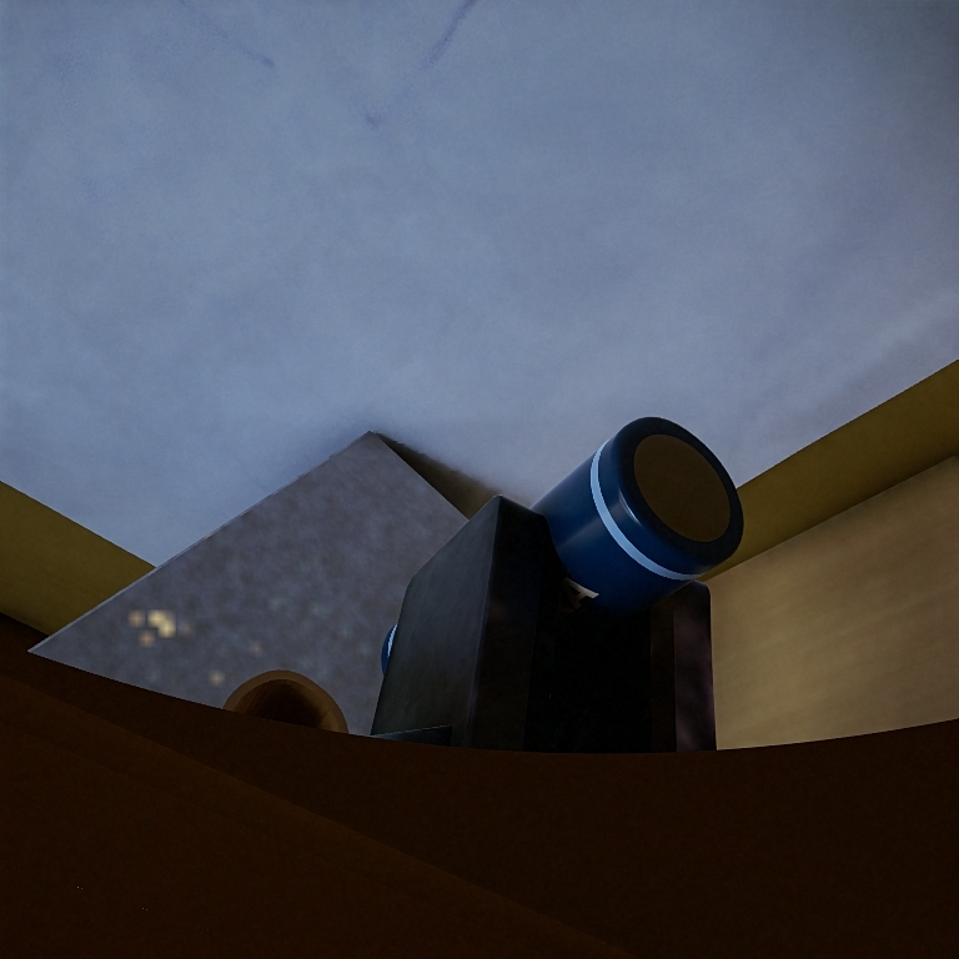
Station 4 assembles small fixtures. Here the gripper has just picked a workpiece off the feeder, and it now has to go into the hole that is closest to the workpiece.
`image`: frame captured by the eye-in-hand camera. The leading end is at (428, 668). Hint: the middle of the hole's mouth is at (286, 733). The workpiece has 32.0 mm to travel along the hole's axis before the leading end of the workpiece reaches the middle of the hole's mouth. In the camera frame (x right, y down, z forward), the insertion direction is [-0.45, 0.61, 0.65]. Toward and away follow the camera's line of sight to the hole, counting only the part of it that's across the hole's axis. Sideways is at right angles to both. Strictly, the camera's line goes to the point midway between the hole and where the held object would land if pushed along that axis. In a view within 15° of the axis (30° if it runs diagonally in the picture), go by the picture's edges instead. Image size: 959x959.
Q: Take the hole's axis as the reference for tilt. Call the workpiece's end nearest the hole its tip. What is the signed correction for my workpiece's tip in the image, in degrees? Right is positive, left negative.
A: 6°
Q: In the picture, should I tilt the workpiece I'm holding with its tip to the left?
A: No
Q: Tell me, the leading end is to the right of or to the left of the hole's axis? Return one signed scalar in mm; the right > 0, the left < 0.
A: 9.5
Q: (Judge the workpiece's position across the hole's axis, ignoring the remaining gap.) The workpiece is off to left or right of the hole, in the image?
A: Right
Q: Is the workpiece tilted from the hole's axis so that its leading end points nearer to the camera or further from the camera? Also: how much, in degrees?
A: further, 5°
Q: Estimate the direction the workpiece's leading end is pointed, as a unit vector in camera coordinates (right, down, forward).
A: [-0.49, 0.49, 0.72]
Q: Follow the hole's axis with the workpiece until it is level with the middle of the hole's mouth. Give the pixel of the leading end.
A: (337, 772)
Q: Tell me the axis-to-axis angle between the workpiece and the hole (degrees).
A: 8°
